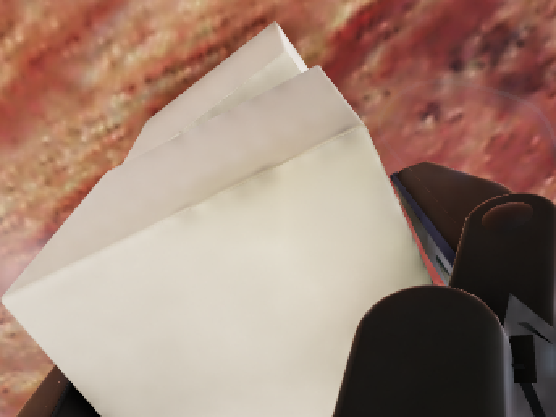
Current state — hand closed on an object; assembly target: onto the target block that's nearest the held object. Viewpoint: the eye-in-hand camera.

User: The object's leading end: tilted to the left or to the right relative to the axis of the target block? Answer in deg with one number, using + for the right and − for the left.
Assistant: 2

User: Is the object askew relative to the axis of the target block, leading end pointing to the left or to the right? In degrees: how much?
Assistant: 2 degrees right

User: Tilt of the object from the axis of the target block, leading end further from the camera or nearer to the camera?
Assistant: Further

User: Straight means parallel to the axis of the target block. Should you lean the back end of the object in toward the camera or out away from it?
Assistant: away

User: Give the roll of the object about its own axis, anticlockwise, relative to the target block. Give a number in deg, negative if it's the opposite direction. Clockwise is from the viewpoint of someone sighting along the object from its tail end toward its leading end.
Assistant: -10
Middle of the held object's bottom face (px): (263, 218)
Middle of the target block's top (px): (263, 204)
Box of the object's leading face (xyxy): [105, 63, 406, 340]
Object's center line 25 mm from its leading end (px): (263, 263)
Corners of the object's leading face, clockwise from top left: (105, 172), (318, 63), (406, 260), (219, 340)
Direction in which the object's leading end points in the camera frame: [-0.03, -0.42, 0.91]
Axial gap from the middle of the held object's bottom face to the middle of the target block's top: 8.4 mm
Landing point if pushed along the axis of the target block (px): (262, 204)
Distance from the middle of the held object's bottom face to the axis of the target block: 0.3 mm
